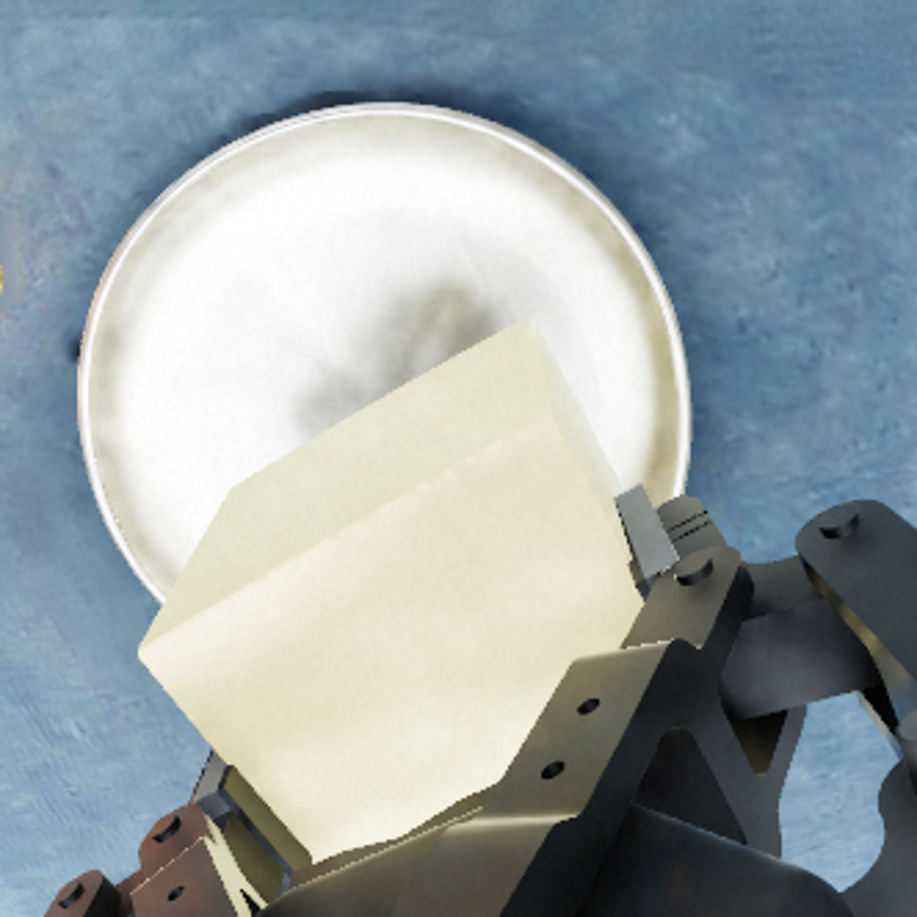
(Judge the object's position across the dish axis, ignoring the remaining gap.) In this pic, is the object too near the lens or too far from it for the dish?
Too far
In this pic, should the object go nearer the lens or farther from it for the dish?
Nearer
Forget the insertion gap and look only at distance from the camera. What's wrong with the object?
Too far from the camera.
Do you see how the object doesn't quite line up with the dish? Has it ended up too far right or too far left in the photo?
It's ended up too far right.
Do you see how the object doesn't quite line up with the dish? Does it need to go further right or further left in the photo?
It needs to go further left.
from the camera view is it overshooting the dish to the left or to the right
to the right
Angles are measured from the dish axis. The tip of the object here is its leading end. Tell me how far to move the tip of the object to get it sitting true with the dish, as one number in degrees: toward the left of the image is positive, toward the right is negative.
-4°
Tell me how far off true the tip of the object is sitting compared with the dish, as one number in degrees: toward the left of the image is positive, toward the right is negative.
4°
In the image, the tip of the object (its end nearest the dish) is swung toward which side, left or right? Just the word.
left
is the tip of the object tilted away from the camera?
yes
